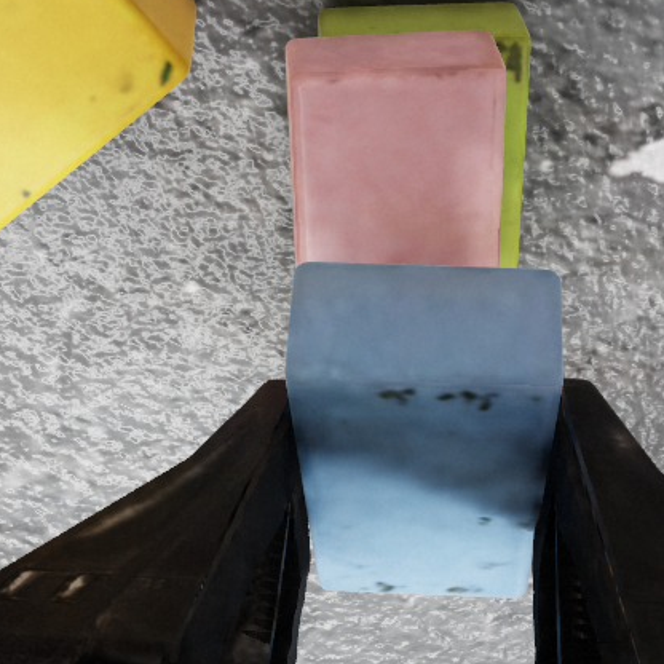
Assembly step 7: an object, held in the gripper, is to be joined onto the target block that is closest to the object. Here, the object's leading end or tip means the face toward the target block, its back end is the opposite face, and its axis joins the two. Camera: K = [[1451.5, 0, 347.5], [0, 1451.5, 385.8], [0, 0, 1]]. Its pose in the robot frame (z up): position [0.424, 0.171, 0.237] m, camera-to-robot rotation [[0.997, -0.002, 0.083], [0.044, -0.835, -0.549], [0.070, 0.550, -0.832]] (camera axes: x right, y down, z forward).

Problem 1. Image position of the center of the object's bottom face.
(426, 395)
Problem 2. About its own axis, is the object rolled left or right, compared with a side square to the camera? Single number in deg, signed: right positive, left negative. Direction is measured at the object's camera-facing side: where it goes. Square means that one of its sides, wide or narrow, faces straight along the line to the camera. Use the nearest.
-1.0
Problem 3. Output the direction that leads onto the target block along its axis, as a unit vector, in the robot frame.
[0.00, 0.00, -1.00]
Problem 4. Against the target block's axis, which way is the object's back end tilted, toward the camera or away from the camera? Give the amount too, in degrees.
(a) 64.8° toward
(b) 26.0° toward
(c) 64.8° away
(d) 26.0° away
d
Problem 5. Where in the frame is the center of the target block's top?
(399, 271)
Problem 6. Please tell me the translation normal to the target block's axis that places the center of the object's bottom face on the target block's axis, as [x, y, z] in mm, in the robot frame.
[0.0, -0.1, 0.0]
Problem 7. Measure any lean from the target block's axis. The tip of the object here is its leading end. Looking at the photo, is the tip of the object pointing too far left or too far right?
It's pointing too far right.
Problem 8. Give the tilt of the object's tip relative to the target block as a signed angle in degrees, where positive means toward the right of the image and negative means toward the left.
+12.3°
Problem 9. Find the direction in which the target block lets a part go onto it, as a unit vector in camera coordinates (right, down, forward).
[-0.07, -0.55, 0.83]
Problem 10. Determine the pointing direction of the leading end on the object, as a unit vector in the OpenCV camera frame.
[0.06, -0.87, 0.48]
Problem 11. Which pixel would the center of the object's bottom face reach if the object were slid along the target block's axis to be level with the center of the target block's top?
(400, 270)
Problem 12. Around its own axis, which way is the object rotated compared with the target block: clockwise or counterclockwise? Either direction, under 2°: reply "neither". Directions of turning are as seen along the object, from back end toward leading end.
neither
